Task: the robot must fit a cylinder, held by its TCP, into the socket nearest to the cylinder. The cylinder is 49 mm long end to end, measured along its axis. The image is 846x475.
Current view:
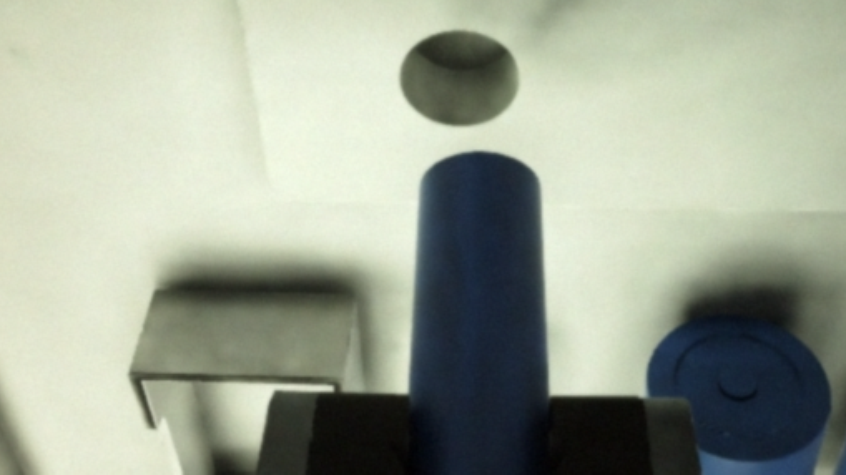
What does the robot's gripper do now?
Swing the cylinder's tail end 7 deg towards the camera, pivoting on its leading end. Move the cylinder 3 mm left and 2 mm towards the camera. Then slide it straight in.

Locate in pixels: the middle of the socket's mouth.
(459, 80)

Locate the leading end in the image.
(480, 188)

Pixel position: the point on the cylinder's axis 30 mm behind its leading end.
(478, 392)

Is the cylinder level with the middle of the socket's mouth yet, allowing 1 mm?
No

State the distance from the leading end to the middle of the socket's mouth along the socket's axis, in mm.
20 mm

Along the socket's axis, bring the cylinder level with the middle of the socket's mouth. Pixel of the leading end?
(482, 92)
